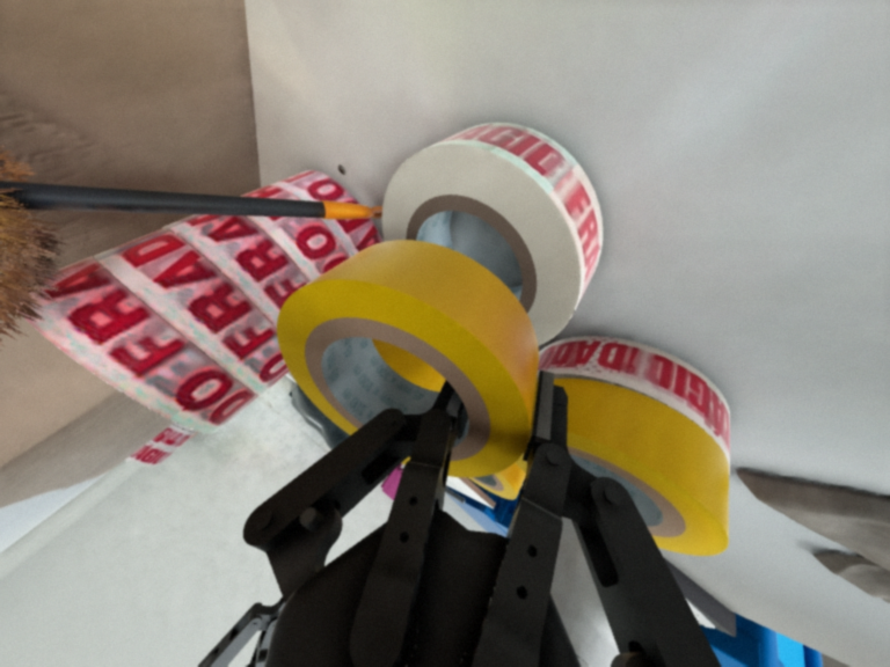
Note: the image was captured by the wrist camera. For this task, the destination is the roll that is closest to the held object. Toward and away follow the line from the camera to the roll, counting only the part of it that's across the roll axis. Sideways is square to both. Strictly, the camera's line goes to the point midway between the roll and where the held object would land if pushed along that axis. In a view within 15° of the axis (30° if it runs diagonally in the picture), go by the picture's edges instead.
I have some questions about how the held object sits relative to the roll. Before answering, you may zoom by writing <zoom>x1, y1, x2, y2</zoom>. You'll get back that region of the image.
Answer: <zoom>250, 50, 750, 550</zoom>
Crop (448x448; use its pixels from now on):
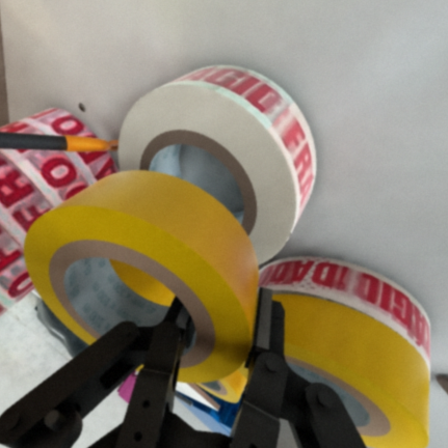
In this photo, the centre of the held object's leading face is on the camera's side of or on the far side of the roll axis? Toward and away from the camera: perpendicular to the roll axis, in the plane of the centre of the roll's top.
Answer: far side
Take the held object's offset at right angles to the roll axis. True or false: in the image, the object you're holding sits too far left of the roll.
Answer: False
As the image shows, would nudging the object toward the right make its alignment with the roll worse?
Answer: Yes
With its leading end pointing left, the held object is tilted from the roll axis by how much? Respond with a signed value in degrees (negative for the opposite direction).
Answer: 6
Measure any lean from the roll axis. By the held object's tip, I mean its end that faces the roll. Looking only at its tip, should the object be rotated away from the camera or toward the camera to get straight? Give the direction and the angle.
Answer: Toward the camera, 17°
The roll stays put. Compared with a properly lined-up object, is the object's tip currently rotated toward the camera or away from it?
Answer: The tip is rotated 17° away from the camera.
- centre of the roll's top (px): (191, 199)
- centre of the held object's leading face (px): (157, 266)
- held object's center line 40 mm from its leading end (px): (128, 312)
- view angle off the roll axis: 47°
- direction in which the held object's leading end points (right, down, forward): [0.35, -0.59, 0.73]
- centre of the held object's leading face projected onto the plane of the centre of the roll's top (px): (196, 223)
